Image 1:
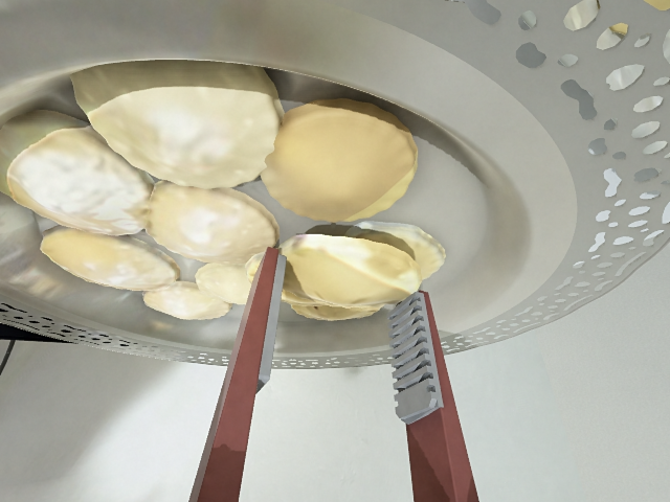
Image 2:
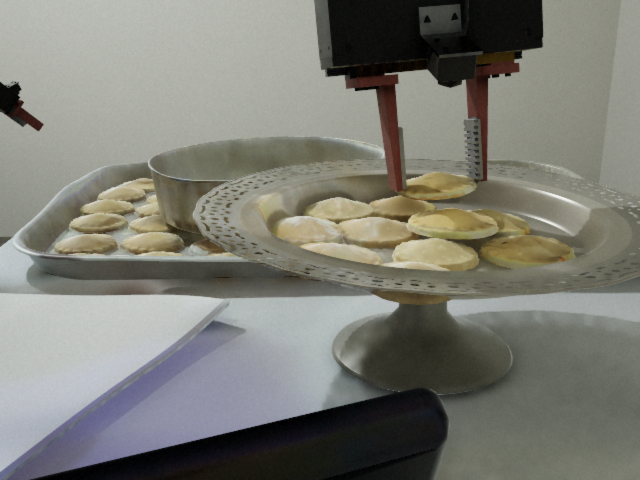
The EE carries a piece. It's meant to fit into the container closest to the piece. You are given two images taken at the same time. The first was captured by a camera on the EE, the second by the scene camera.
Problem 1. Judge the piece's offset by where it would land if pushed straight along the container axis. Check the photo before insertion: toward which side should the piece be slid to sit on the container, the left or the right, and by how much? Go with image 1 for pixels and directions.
The left, 31.6 mm
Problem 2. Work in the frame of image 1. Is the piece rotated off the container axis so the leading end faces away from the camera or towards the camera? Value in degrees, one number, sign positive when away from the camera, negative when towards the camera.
+1
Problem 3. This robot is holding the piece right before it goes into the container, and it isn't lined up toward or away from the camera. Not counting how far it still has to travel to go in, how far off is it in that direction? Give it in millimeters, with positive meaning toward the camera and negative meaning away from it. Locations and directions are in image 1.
+33.2 mm
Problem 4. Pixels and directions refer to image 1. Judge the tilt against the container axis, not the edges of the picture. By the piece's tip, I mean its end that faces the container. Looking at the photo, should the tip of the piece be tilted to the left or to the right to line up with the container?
To the left.
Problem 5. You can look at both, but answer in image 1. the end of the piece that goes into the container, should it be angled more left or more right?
left
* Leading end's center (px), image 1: (348, 273)
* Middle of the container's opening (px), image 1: (269, 294)
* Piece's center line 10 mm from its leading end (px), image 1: (346, 298)
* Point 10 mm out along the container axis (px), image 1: (267, 315)
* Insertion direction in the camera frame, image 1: [0.01, -0.86, 0.51]
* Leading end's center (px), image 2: (437, 188)
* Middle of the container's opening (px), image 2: (430, 212)
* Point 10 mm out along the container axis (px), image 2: (430, 196)
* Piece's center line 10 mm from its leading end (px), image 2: (437, 174)
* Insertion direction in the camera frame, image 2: [0.00, 0.95, 0.31]
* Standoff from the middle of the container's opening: 4.3 mm
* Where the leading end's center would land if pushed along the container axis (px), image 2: (436, 194)
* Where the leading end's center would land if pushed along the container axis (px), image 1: (348, 263)
